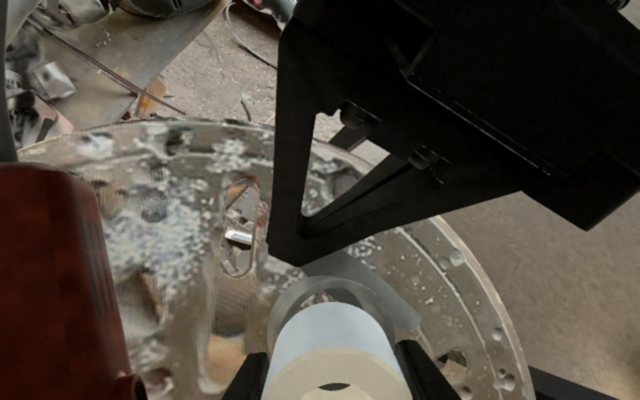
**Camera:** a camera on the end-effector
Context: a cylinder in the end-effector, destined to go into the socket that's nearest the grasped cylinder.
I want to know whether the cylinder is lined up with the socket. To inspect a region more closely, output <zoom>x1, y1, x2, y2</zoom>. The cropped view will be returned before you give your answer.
<zoom>200, 180, 420, 400</zoom>
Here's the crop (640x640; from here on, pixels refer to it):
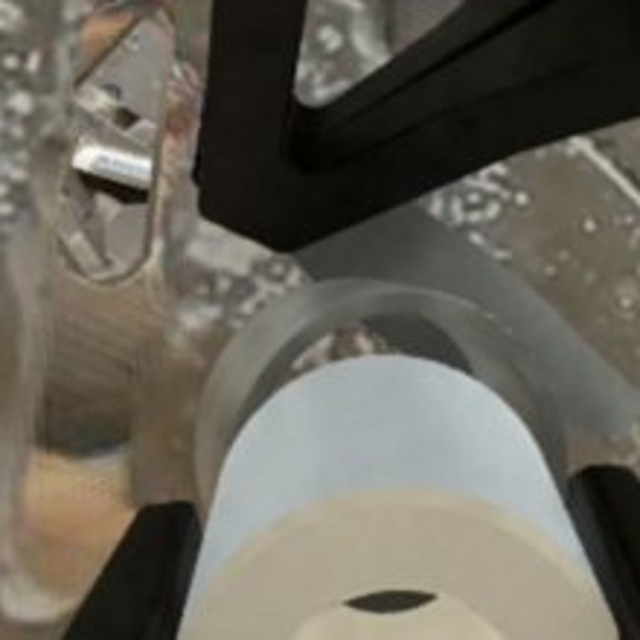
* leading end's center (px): [384, 516]
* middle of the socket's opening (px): [403, 476]
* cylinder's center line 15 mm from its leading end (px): [390, 595]
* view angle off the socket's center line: 22°
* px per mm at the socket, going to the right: 8.8
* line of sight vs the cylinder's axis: 26°
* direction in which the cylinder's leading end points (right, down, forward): [0.00, -0.05, 1.00]
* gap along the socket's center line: 6.0 mm
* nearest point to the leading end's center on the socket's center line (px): [421, 490]
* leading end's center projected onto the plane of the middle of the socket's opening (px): [367, 501]
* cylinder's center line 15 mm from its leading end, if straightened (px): [433, 561]

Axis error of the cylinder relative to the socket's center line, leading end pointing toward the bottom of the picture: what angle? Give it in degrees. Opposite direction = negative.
-11

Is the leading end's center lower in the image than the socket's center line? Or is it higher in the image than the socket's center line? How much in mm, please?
2.3 mm lower

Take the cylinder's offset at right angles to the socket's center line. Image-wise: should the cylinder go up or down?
Up

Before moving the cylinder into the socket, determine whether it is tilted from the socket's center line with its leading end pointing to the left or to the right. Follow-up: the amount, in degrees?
15° right
